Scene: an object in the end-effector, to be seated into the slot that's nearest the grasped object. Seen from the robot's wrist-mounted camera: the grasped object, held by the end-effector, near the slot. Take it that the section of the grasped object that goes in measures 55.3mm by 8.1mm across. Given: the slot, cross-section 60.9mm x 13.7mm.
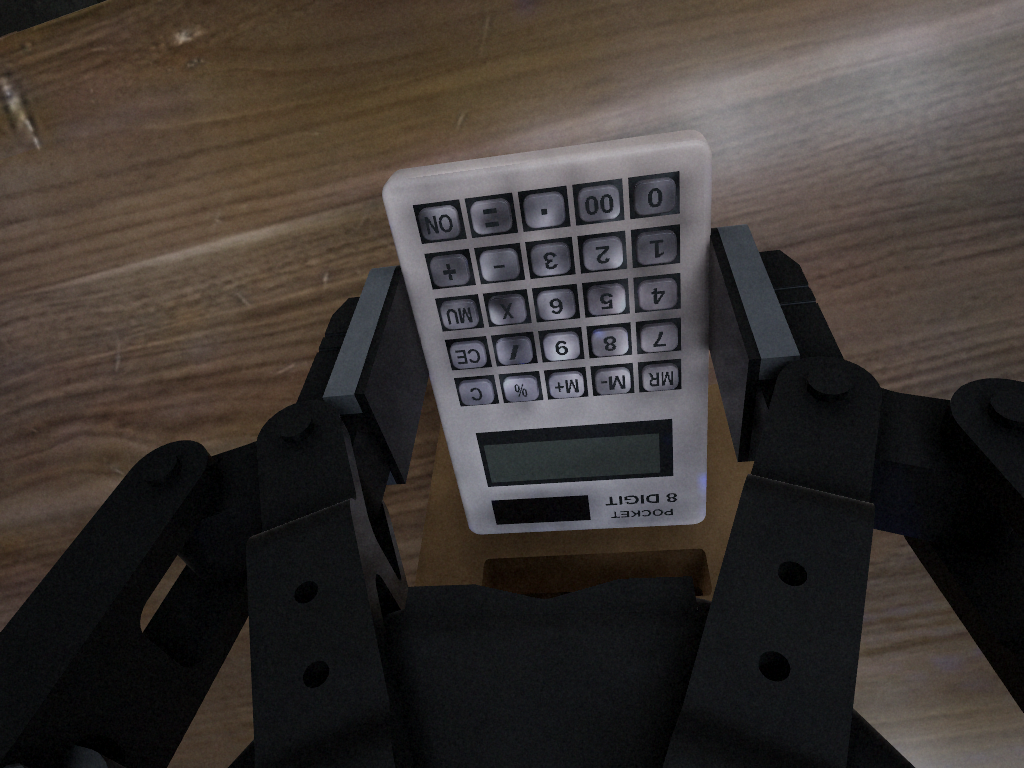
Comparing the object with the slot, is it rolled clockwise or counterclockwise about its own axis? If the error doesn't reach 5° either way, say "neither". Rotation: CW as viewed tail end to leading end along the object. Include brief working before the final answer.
Across its leading end, its midline runs from (473, 525) to (702, 513)
Matched to the slot, that would run from (473, 525) to (701, 513)
So it's rolled about 0°
Answer: neither
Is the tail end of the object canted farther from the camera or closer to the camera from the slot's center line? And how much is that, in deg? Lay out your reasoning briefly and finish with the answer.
Leading end at (584, 519)
50 mm back along its center line: (561, 339)
If it were straight, that would be at (561, 369)
The difference has a component of 32.2 px farther from the camera
At about 3.51 px/mm, that's 32.2 / 3.51 = 9.2 mm
Its tail end leans asin(9.2 / 50) = 11° that way, so its leading end points closer to the camera
Answer: 11° farther
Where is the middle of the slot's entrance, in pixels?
(592, 576)
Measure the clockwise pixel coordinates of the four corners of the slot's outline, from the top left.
(484, 559), (704, 548), (713, 595), (480, 604)
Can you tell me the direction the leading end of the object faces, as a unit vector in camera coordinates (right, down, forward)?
[0.15, 0.82, 0.55]
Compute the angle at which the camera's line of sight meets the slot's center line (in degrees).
29
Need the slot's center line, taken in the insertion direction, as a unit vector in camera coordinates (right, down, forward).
[0.17, 0.70, 0.69]
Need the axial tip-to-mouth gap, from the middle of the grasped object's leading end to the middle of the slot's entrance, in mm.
28.1
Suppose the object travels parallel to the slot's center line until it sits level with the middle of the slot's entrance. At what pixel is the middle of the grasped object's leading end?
(593, 577)
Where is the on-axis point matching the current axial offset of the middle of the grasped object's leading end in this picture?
(583, 518)
